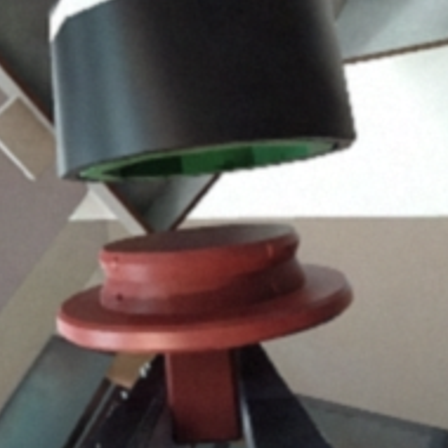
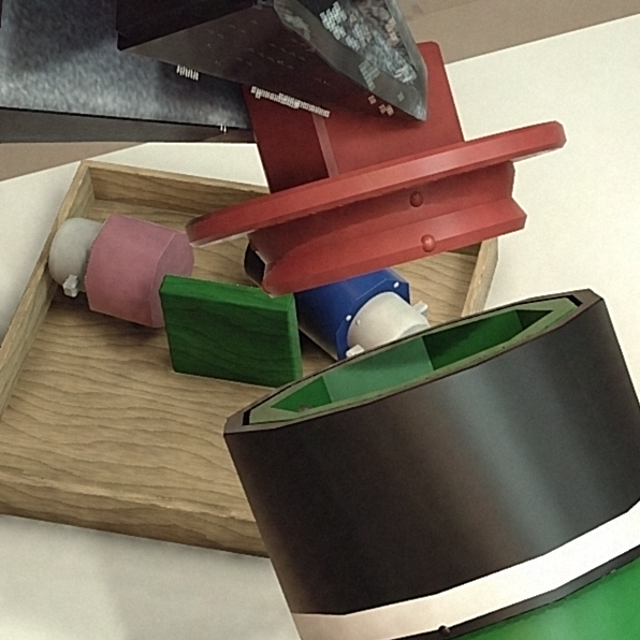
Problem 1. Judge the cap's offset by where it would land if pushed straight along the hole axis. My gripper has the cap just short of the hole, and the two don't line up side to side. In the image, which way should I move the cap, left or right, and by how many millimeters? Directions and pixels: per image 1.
Right, 3.7 mm
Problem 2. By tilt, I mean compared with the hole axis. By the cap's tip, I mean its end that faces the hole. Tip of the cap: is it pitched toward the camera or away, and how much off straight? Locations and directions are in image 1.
Toward, 6°
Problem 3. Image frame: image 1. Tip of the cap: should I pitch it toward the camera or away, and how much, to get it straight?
Away, 6°
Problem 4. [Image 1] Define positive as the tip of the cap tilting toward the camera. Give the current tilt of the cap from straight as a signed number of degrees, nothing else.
6
